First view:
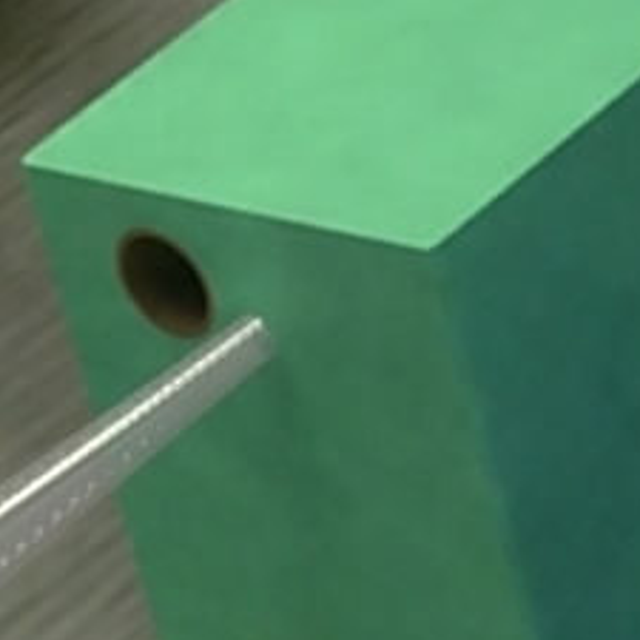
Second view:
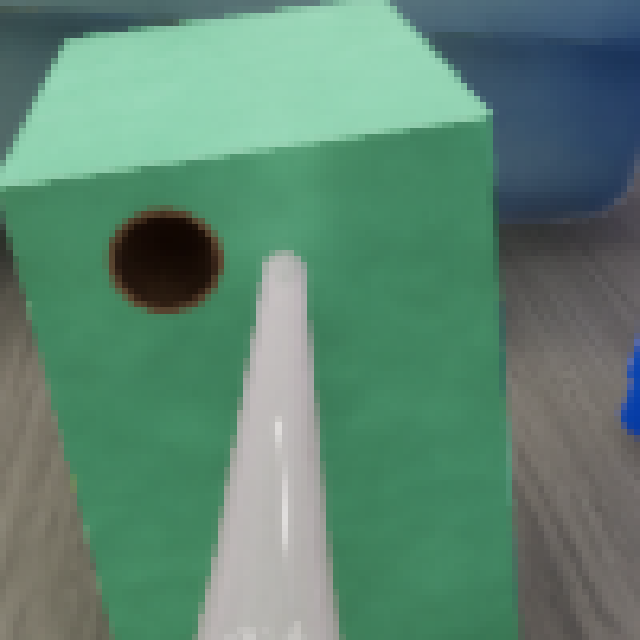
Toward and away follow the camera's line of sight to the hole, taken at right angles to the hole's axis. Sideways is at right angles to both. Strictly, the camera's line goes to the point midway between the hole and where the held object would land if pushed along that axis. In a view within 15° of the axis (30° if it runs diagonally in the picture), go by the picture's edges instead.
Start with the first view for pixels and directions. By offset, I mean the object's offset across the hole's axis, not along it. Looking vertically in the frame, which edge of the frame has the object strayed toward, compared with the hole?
The bottom edge
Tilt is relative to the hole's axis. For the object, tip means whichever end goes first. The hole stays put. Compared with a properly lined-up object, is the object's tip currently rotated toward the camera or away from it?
The tip is rotated 7° toward the camera.
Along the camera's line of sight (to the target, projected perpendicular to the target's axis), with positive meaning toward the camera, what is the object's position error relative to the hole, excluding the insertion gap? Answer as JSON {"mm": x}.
{"mm": 5.9}
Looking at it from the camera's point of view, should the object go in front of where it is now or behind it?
behind
